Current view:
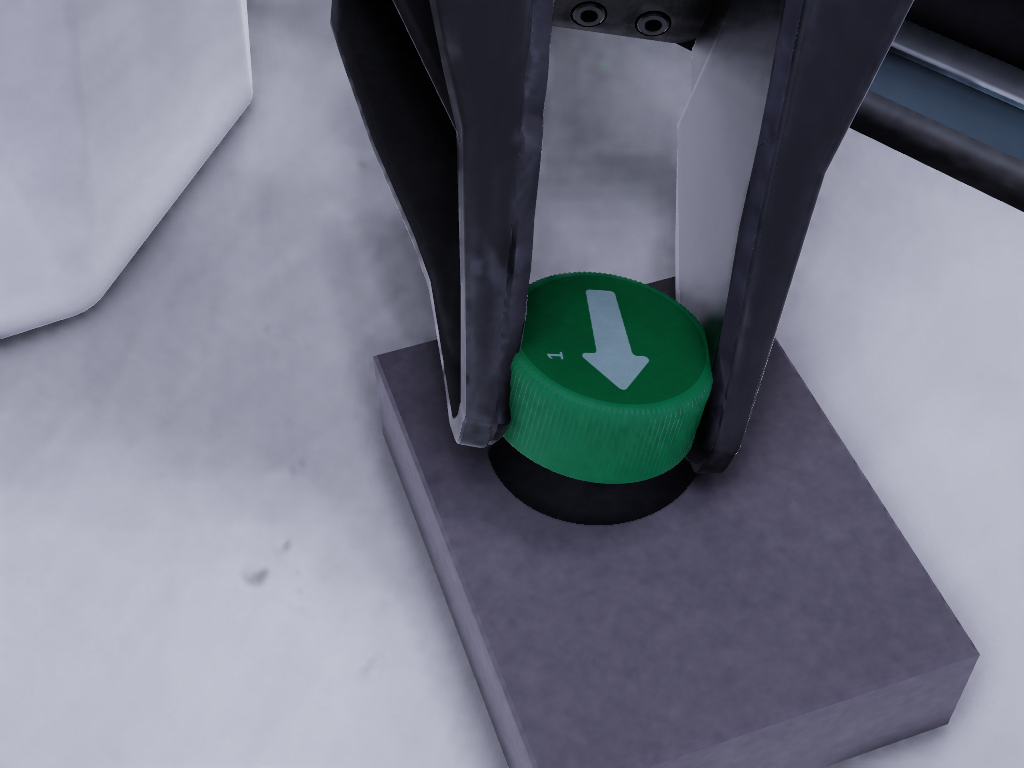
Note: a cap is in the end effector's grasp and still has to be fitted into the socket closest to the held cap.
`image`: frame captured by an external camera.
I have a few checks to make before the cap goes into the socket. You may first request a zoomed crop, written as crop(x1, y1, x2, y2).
crop(370, 170, 780, 580)
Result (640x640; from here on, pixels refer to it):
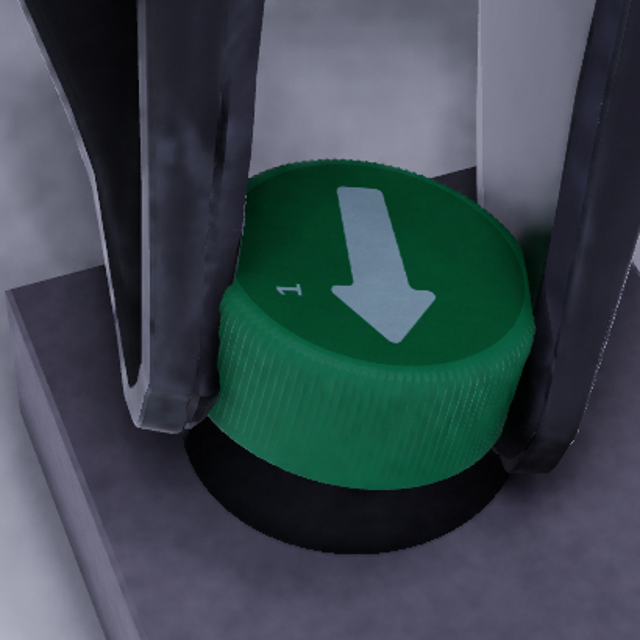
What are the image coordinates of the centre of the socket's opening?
(350, 414)
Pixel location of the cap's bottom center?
(344, 367)
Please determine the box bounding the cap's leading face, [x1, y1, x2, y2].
[177, 256, 509, 491]
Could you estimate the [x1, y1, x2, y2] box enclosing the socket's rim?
[181, 288, 521, 553]
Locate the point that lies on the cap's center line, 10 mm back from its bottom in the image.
(369, 283)
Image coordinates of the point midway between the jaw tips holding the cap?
(372, 403)
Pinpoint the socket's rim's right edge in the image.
(522, 423)
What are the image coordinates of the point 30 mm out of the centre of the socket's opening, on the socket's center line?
(362, 186)
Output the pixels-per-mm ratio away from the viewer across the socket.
8.4
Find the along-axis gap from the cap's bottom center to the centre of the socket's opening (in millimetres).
10.1
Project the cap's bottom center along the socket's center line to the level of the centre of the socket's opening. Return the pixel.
(341, 438)
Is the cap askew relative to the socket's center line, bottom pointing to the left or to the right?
Left
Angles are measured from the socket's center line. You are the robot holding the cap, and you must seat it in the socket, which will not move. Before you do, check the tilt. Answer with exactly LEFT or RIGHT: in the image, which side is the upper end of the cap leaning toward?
RIGHT
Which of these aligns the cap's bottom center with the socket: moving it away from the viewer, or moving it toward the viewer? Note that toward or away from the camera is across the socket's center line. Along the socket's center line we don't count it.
Away
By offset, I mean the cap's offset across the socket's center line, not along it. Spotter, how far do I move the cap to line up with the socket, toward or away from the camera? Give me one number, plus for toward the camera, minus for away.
-2.8 mm
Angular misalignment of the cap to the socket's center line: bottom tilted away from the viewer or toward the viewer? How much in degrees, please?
8° toward
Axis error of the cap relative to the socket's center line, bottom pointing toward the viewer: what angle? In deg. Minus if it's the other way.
+8
